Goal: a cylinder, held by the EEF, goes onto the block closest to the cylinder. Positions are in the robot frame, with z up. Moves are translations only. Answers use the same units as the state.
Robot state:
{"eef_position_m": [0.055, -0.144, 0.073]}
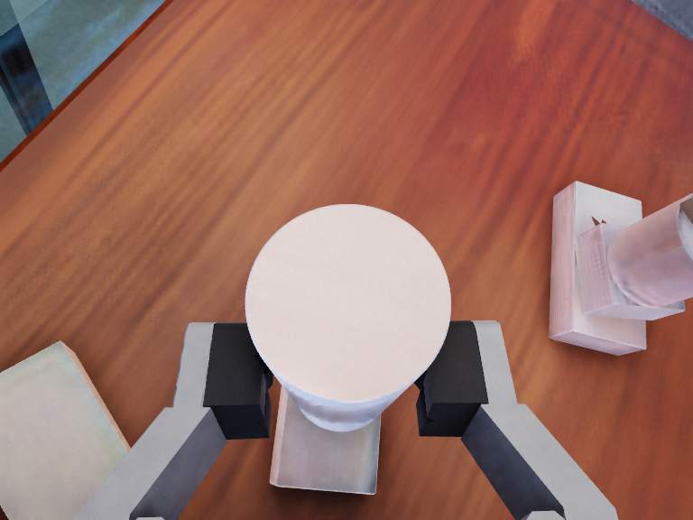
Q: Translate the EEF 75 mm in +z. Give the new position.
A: [0.055, -0.144, 0.148]
